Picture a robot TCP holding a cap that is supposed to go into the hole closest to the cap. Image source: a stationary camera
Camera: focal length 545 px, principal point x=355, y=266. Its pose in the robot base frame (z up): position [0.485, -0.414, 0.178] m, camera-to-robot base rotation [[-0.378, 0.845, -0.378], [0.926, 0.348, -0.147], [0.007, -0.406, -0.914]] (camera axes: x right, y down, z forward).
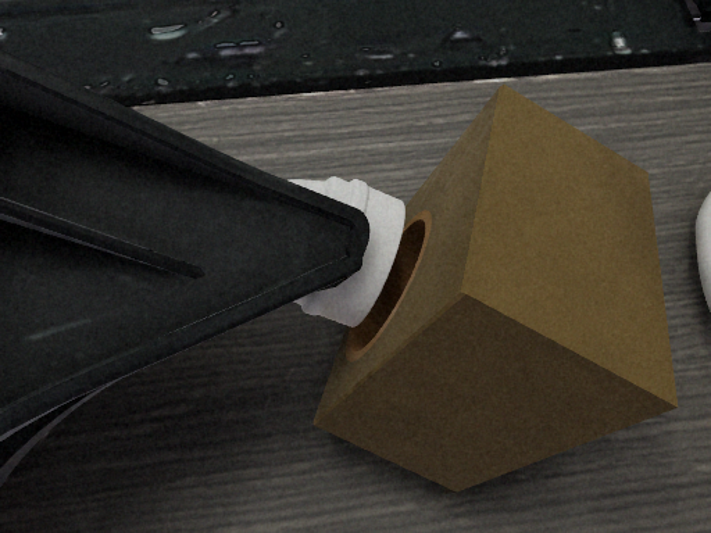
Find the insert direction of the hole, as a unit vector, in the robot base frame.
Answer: [0.00, 0.95, -0.32]

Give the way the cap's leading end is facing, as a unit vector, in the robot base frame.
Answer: [-0.12, 0.95, -0.30]

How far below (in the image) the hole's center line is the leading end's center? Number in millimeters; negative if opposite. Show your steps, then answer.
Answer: Leading end at x=375, y=263, hole at x=386, y=284
Gap along the axis ≈ 4.6 mm
Pushed straight in, it lands at x=391, y=272
Its miss has a component of 13.7 px toward the top of the picture
Scale that way ≈ 3.99 px/mm
Offset = 13.7 / 3.99 = 3.4 mm
Answer: -3.4

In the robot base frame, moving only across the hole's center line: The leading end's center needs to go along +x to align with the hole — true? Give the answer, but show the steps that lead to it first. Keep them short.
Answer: Move toward the bottom of the picture ≈ 3.4 mm, along [0.92, -0.13, -0.37]
Move to the far side ≈ -0.7 mm, along [-0.39, -0.30, -0.87]
x: 3.4 × 0.92 + -0.7 × -0.39 = 3.4 mm
Answer: yes

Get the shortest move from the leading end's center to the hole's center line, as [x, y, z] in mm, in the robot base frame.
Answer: [3.4, -0.2, -0.6]

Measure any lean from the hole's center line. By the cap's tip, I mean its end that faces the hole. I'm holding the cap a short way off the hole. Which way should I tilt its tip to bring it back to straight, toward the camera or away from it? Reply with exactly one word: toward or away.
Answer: toward

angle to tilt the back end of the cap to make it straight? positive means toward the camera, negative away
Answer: -2°

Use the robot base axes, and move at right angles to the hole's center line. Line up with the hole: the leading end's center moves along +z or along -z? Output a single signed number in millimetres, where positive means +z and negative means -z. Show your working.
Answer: Move toward the bottom of the picture ≈ 3.4 mm, along [0.92, -0.13, -0.37]
Move to the far side ≈ -0.7 mm, along [-0.39, -0.30, -0.87]
z: 3.4 × -0.37 + -0.7 × -0.87 = -0.6 mm
Answer: -0.6
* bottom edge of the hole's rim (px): x=351, y=349
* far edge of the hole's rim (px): x=373, y=277
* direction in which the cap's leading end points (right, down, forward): [0.92, 0.36, 0.18]
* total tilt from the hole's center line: 7 degrees
